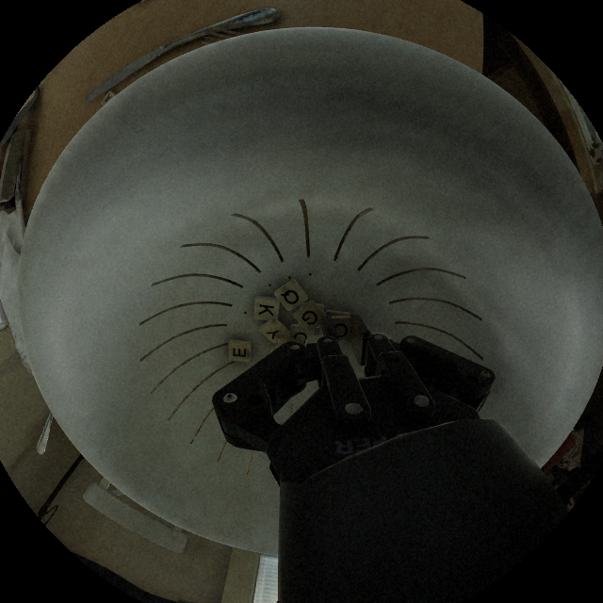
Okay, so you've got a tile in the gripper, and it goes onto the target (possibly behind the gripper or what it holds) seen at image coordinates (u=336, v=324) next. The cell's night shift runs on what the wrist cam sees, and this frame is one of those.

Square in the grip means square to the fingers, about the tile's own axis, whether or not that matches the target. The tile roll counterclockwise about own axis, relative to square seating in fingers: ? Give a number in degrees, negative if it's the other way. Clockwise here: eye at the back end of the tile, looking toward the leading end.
+1
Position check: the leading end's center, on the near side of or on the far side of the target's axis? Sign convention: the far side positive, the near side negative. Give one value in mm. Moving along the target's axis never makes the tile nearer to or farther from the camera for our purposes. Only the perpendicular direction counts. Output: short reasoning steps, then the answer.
Leading end at [339, 327], target at [336, 324]
Gap along the axis ≈ 6.9 mm
Pushed straight on, it lands at [338, 323]
Its miss has a component of 0.5 px to the near side
Scale that way ≈ 1.15 px/mm
Offset = 0.5 / 1.15 = 0.4 mm
So: -0.4
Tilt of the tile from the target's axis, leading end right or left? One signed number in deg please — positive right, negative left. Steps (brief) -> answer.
Leading end at [339, 327]
10 mm back along its center line: [341, 333]
If it were straight, that would be at [340, 333]
The difference has a component of 1.2 px right
At about 1.4 px/mm, that's 1.2 / 1.4 = 0.9 mm
Its back end leans asin(0.9 / 10) = 5° that way, so its leading end points left
So: -5
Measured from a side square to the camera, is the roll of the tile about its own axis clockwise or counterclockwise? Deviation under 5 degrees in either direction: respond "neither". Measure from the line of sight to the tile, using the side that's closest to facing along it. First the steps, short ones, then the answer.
Across its leading end, its midline runs from [326, 327] to [351, 326]
Square to the camera, that would run from [327, 331] to [350, 322]
So it's rolled about 22° clockwise
So: clockwise
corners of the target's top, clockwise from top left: [326, 311], [350, 314], [345, 336], [322, 333]
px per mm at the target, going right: 1.3
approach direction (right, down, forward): [0.06, -0.36, 0.93]
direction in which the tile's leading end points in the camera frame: [-0.02, -0.33, 0.94]
